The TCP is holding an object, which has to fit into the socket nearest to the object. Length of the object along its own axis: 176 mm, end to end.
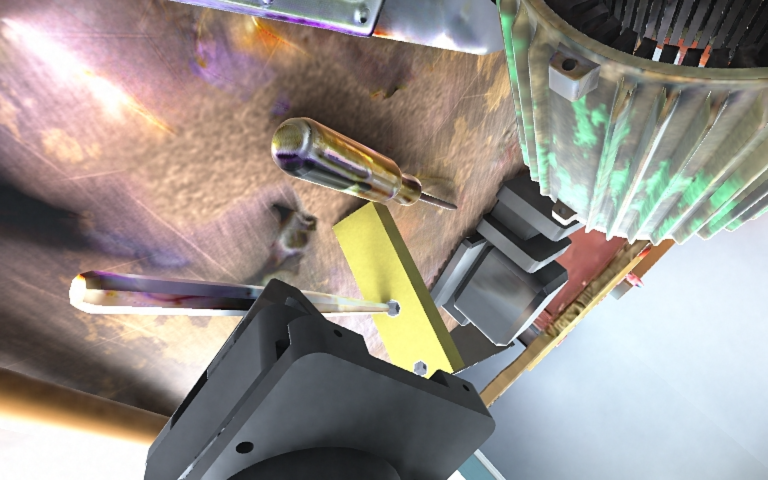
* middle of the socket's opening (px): [392, 308]
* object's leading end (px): [385, 308]
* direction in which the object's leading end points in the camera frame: [0.53, 0.16, 0.84]
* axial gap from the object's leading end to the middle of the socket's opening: 1 mm
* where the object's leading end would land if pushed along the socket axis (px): [385, 308]

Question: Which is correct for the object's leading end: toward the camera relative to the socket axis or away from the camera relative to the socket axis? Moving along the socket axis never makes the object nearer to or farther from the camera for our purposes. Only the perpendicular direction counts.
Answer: away

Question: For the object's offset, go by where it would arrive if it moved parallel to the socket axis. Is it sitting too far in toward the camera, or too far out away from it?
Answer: Too far out away from it

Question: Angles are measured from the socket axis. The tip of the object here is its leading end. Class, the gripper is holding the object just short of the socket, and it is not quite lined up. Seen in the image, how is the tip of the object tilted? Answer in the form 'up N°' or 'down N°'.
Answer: down 4°

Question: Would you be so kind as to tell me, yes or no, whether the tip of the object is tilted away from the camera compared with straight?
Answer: No

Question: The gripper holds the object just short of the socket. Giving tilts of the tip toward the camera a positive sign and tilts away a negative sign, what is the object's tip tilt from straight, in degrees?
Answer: +6°
